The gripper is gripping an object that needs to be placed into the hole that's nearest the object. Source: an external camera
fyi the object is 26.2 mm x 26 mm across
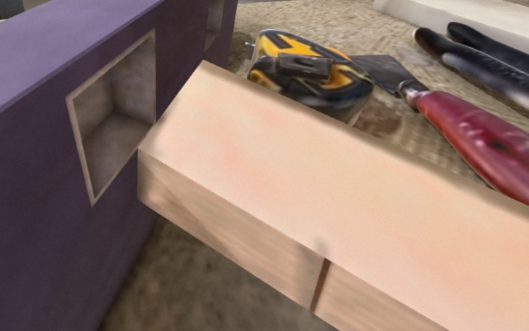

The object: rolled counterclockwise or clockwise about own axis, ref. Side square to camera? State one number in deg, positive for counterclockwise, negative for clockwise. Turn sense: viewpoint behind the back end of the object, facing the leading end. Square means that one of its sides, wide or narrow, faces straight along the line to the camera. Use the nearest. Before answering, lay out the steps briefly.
Across its leading end, its midline runs from [137, 178] to [193, 96]
Square to the camera, that would run from [141, 183] to [194, 84]
So it's rolled about 30° clockwise
Final answer: -30

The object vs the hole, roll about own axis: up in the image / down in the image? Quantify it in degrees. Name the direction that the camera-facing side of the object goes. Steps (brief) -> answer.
Across its leading end, its midline runs from [137, 178] to [193, 96]
Matched to the hole, that would run from [138, 172] to [191, 102]
So it's rolled about 11° down in the image
Final answer: Down, 11°

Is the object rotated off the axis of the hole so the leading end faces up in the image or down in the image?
Up

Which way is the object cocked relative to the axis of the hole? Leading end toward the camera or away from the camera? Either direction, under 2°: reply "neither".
Toward

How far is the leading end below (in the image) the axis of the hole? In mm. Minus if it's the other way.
0.4
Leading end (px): [168, 132]
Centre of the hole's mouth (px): [124, 115]
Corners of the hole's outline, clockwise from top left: [72, 99], [152, 34], [153, 124], [94, 199]
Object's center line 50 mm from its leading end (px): [404, 262]
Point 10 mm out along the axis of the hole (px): [159, 127]
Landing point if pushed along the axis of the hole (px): [120, 115]
